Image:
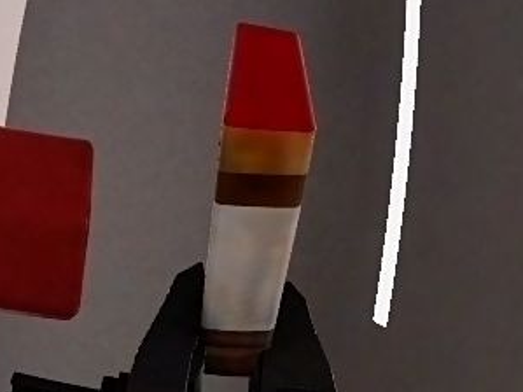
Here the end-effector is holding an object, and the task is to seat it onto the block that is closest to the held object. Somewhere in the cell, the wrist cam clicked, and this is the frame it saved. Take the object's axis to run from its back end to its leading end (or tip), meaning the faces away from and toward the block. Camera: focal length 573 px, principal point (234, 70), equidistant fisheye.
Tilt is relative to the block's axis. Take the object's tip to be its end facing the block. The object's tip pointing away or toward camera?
away
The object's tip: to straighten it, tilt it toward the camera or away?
Toward, by 16°.
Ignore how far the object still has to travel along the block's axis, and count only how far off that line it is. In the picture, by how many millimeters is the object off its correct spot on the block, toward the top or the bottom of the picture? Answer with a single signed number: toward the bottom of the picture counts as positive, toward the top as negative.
-10.5 mm
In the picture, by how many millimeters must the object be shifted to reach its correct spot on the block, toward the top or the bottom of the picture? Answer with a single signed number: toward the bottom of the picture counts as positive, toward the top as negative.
+10.5 mm
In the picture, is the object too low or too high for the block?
It's too high in the picture.
